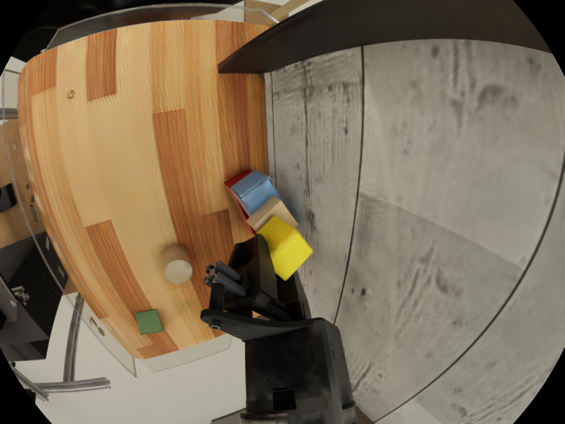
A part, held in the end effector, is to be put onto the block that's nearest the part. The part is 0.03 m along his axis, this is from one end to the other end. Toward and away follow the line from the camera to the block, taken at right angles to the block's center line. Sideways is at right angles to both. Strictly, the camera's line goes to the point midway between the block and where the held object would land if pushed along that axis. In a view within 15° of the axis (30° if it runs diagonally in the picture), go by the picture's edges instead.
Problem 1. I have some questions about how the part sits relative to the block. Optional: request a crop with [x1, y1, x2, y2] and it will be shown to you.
[210, 160, 330, 280]
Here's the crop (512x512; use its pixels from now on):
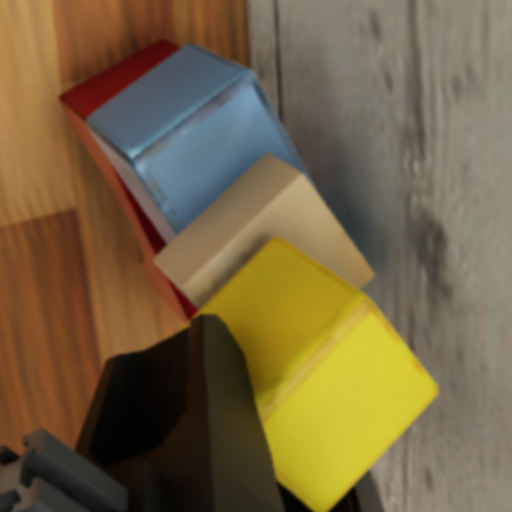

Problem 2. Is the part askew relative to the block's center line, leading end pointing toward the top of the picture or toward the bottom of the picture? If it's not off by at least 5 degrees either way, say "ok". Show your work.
Leading end at [255, 336]
20 mm back along its center line: [315, 389]
If it were straight, that would be at [313, 392]
The difference has a component of 3.3 px toward the top of the picture
At about 6.11 px/mm, that's 3.3 / 6.11 = 0.5 mm
Its rear end leans asin(0.5 / 20) = 1° that way, so its leading end points toward the bottom of the picture
Final answer: ok

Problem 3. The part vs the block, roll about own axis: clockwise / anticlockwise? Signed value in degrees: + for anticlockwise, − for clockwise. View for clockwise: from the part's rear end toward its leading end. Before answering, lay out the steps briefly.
Across its leading end, its midline runs from [198, 395] to [313, 278]
Matched to the block, that would run from [197, 394] to [313, 279]
So it's rolled about 1° anticlockwise
Final answer: 1

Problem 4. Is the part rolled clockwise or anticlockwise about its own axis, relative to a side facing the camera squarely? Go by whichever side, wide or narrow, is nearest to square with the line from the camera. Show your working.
Across its leading end, its midline runs from [198, 395] to [313, 278]
Square to the camera, that would run from [201, 397] to [310, 275]
So it's rolled about 4° clockwise
Final answer: clockwise

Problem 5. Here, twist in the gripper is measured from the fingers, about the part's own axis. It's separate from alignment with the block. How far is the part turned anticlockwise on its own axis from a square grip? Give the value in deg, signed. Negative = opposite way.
-1

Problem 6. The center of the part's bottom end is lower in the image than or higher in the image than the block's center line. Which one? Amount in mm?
10.9 mm lower

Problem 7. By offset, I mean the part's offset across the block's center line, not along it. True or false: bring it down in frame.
False

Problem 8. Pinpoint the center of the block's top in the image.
[285, 282]

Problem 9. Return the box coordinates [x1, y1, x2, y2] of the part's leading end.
[150, 229, 349, 433]

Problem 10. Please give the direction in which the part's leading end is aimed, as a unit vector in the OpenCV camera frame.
[-0.53, -0.33, 0.78]

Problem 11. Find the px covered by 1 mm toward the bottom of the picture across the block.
5.5

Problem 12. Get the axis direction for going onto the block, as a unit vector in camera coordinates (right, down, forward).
[-0.52, -0.36, 0.78]

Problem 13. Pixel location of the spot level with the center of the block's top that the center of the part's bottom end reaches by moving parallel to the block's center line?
[249, 330]

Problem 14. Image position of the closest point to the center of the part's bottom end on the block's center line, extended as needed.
[292, 288]
